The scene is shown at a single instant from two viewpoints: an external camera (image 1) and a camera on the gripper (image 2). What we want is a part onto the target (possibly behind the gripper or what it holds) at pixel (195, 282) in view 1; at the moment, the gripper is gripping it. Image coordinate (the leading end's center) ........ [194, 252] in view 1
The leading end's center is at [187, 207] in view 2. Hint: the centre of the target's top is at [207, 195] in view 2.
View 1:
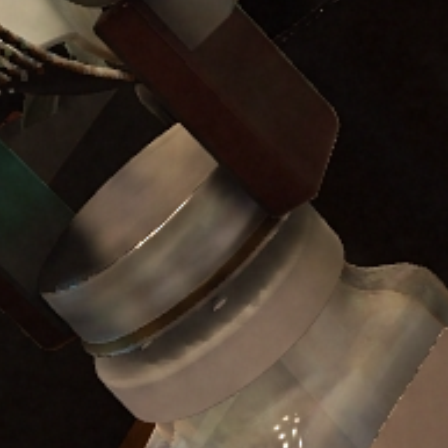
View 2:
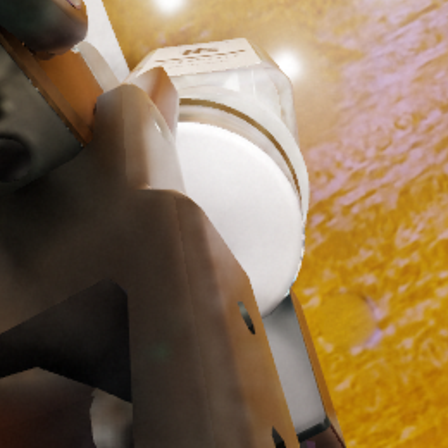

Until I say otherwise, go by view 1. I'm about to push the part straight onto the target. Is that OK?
No. Swing the part's tail end 4° toward the camera, pivoting on its leading end. Shift the part 0.0028 m left and 0.0031 m toward the camera. Then slide it straight on.
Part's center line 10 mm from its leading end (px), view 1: [150, 205]
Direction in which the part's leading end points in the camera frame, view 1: [0.69, 0.70, 0.21]
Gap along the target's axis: 0.0024 m
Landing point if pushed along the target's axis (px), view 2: [187, 202]
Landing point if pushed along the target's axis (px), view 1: [204, 264]

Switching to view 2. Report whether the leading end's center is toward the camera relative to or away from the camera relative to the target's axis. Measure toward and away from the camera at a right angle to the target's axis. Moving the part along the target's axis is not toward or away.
Away

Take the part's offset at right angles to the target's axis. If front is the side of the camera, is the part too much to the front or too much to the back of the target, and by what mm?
Too much to the back, 1.8 mm.
